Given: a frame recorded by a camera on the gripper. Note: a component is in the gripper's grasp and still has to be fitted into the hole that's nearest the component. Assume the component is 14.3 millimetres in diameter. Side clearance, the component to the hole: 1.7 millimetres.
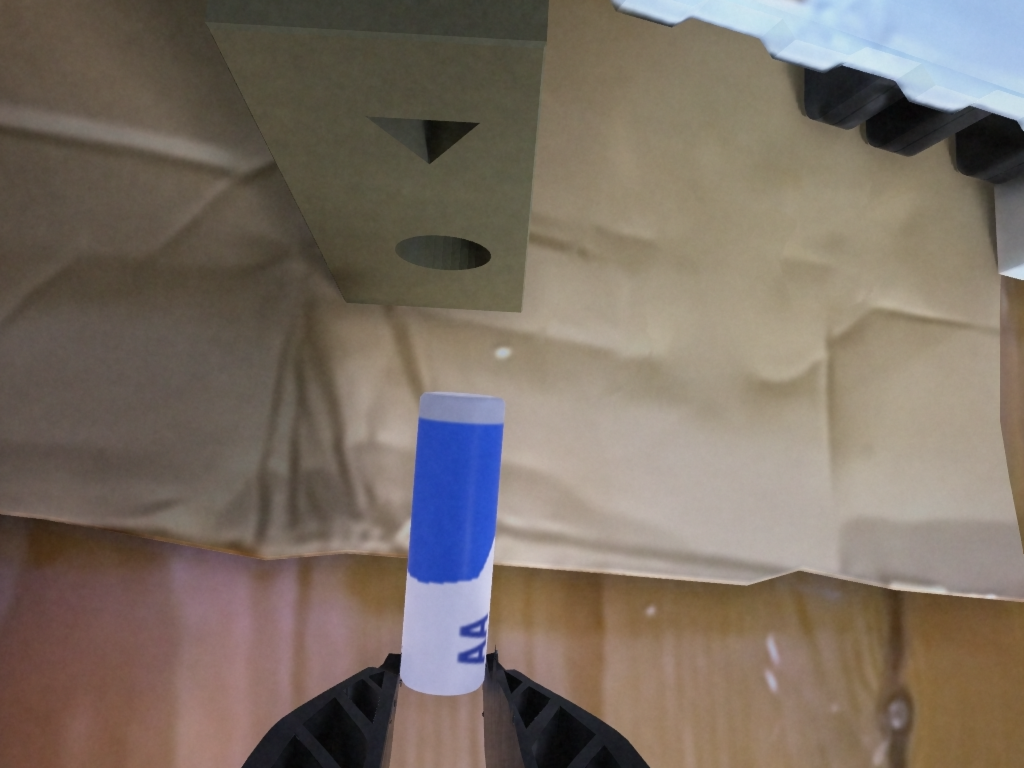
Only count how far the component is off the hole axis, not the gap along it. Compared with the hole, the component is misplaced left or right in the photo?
Right
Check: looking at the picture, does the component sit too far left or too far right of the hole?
Too far right
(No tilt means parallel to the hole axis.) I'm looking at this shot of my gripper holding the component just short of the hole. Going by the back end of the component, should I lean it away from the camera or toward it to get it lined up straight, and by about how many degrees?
Toward the camera, 15°
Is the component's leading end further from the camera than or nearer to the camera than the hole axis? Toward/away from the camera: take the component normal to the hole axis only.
Nearer
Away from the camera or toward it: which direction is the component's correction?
Away from the camera.
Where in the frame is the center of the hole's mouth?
[443, 253]
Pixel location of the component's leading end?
[463, 394]
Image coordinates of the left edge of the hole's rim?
[394, 249]
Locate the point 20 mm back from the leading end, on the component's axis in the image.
[454, 512]
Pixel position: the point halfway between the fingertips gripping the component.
[444, 626]
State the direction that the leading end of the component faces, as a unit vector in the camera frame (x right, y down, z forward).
[0.08, -1.00, -0.03]
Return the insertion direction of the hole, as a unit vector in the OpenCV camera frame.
[0.05, -0.97, 0.22]
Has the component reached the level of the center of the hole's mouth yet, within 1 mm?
No
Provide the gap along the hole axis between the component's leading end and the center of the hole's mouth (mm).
28.7 mm
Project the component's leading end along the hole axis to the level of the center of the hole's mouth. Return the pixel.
[474, 234]
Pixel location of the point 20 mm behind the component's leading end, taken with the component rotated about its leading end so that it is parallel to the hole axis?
[455, 513]
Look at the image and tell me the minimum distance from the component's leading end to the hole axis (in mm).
11.8 mm
